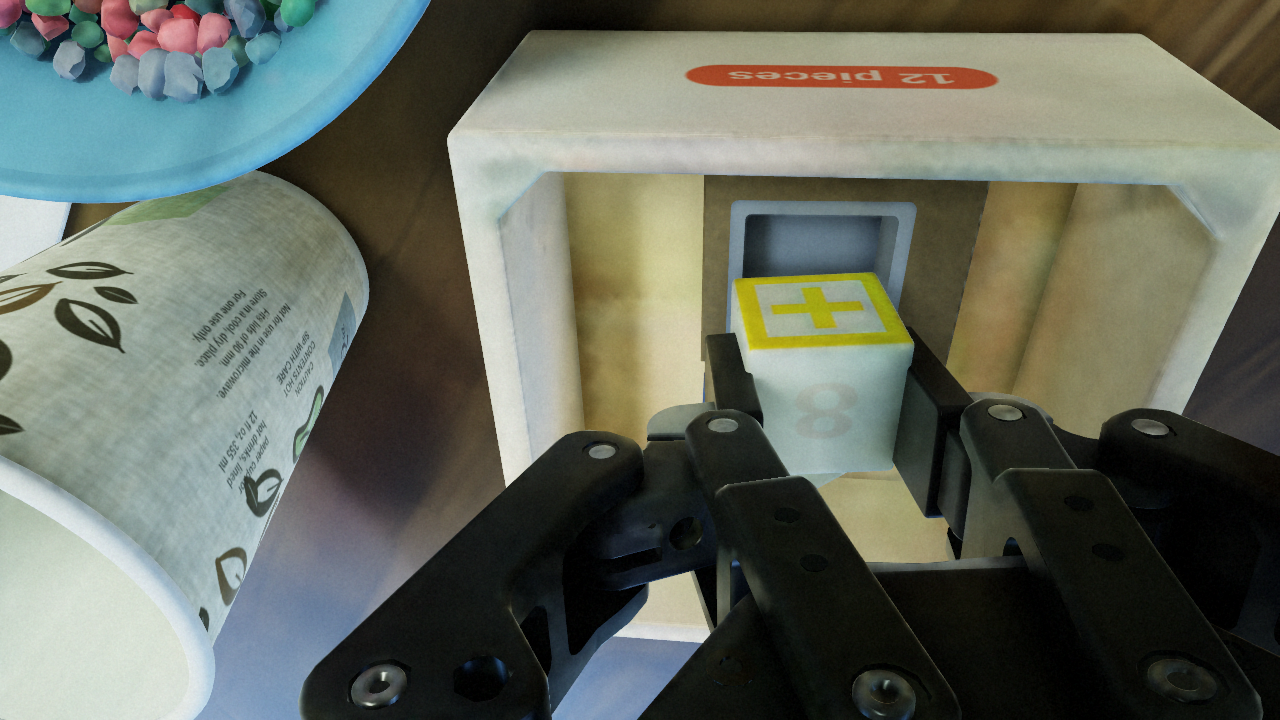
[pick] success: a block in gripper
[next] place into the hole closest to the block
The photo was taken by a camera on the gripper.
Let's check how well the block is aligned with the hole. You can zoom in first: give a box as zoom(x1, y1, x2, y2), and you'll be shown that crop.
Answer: zoom(620, 130, 1010, 520)
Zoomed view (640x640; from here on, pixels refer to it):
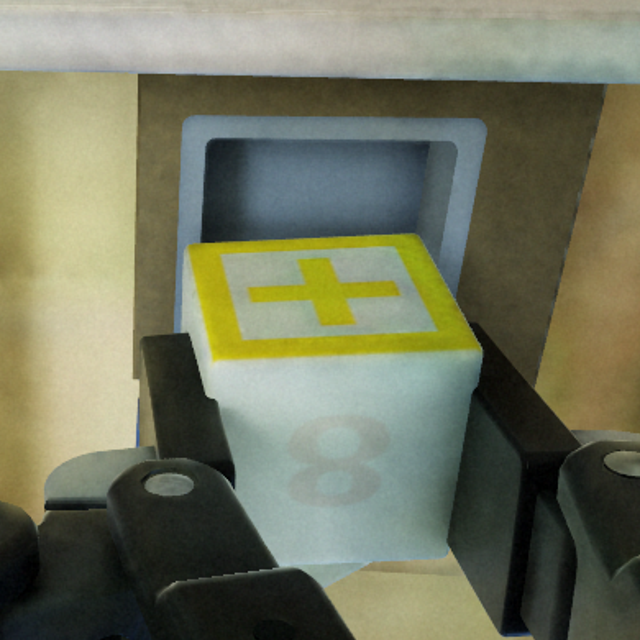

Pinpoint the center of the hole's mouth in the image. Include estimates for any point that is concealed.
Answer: [319, 247]

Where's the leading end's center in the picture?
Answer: [293, 336]

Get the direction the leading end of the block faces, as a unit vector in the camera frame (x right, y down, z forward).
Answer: [-0.01, -0.54, 0.84]

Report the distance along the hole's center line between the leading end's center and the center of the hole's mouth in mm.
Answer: 5 mm

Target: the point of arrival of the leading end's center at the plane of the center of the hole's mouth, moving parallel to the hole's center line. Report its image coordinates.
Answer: [291, 314]

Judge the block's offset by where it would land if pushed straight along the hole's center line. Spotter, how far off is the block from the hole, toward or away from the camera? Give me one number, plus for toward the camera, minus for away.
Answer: -10 mm

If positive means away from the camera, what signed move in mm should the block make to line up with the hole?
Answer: -10 mm

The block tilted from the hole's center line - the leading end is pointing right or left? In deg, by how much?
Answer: 7° left

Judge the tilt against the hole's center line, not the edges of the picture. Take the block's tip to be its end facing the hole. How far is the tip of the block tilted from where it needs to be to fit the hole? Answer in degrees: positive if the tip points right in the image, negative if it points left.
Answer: -7°

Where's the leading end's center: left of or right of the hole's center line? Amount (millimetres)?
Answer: 4 mm left

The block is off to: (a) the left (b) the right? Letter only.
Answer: a

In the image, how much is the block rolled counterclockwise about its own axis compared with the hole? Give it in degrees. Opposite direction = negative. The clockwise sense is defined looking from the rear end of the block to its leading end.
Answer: 1

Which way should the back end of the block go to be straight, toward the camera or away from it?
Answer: Away from the camera, by 2°.

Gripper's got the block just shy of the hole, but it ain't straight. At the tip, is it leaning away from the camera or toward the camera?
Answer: Away

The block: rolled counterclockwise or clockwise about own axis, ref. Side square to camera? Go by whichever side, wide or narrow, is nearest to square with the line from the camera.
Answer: clockwise

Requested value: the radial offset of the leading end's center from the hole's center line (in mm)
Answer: 11
